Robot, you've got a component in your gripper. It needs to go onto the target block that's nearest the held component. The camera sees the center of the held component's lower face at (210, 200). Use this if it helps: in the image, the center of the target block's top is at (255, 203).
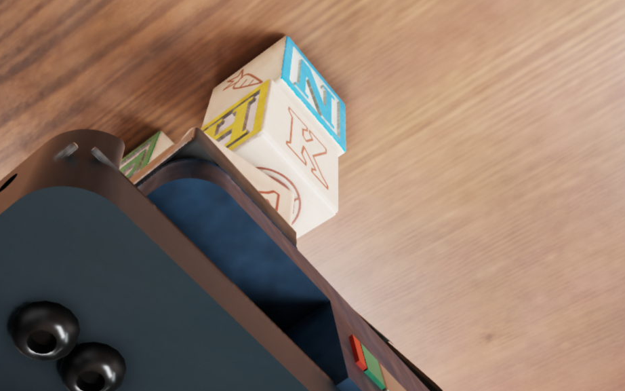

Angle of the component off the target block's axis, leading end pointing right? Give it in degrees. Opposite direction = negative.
1

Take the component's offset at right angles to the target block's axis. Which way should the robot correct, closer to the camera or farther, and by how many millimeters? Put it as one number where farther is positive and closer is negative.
+2.4 mm

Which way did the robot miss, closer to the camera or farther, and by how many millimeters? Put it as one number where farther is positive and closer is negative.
-2.4 mm

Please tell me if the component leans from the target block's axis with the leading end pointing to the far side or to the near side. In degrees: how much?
0 degrees

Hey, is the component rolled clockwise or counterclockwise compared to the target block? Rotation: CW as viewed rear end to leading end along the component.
Counterclockwise

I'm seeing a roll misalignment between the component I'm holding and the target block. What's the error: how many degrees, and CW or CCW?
13° CCW

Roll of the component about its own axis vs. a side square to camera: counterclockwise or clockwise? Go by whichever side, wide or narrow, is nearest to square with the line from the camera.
Clockwise
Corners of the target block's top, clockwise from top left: (171, 192), (261, 129), (340, 214), (250, 269)
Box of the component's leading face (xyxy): [126, 123, 297, 268]
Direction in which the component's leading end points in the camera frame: [0.07, -0.54, 0.84]
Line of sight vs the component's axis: 35 degrees
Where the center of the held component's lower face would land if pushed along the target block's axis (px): (214, 187)
